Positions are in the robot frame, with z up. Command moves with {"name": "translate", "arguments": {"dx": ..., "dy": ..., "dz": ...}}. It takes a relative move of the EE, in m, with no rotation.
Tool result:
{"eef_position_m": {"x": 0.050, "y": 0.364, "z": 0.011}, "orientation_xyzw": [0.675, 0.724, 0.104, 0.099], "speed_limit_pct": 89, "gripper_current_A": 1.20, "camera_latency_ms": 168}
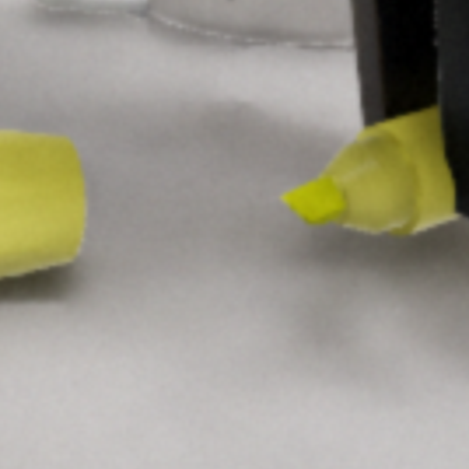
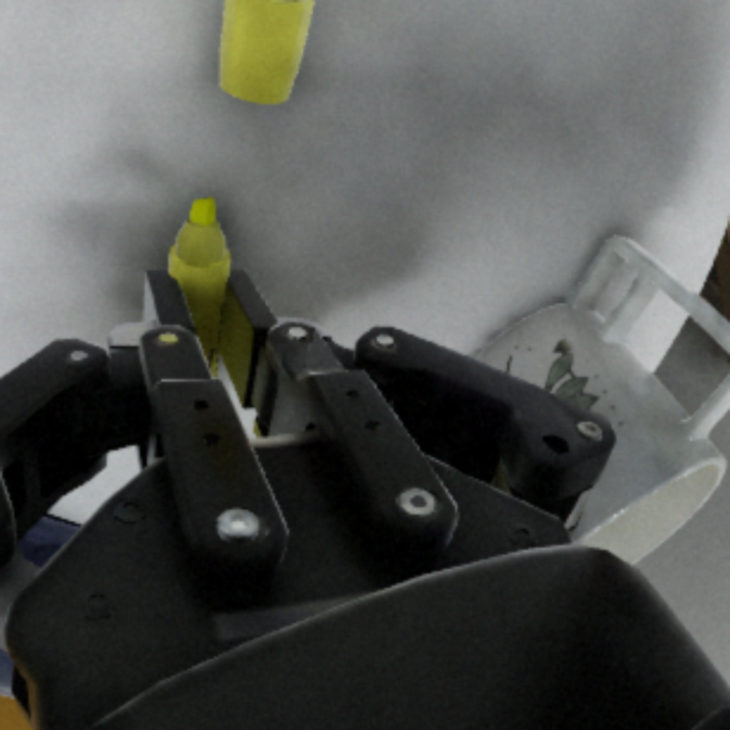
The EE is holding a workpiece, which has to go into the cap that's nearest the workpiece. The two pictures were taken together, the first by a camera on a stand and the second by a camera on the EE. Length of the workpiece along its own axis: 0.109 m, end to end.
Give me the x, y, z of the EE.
{"x": 0.050, "y": 0.364, "z": 0.011}
